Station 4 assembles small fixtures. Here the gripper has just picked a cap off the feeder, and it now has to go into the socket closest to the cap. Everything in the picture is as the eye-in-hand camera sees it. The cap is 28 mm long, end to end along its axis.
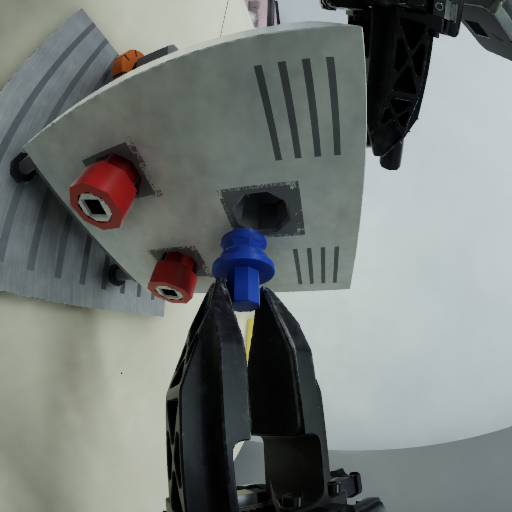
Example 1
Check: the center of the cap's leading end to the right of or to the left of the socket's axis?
left

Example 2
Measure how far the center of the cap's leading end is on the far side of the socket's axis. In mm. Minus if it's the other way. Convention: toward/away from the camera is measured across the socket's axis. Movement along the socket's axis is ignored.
11.1

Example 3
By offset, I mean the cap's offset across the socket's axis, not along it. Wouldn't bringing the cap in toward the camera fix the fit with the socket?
Yes

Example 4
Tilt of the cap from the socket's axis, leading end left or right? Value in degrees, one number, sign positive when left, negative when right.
7

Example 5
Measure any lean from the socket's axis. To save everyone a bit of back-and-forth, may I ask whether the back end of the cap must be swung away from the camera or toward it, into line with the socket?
Toward

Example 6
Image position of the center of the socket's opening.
[261, 213]

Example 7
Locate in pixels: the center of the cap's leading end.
[243, 239]

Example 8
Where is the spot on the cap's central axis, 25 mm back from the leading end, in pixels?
[243, 298]

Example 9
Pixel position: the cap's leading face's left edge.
[221, 238]

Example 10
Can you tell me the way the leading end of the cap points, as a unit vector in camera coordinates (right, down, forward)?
[-0.02, -0.85, 0.52]

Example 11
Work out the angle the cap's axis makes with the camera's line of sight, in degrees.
55°

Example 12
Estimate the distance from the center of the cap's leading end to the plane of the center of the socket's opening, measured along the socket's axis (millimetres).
4.4 mm

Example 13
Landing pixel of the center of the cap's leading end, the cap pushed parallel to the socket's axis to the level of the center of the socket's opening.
[245, 230]

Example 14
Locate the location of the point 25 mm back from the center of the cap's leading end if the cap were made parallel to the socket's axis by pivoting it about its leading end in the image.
[234, 295]
